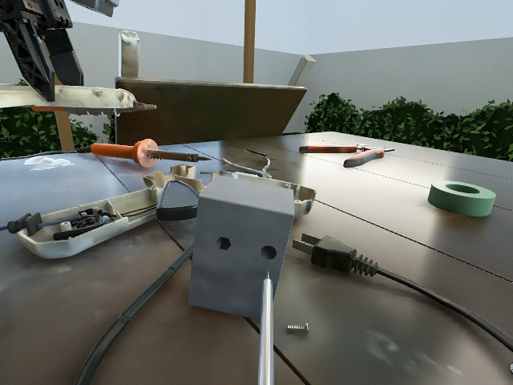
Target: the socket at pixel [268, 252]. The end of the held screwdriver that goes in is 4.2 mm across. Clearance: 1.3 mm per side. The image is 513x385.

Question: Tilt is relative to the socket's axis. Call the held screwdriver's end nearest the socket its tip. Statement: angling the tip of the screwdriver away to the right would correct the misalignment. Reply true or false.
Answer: true
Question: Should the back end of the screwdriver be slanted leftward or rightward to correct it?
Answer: It should be slanted leftward.
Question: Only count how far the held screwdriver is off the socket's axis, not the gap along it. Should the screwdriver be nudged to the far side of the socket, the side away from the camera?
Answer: No
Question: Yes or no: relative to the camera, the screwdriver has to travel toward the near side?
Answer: Yes
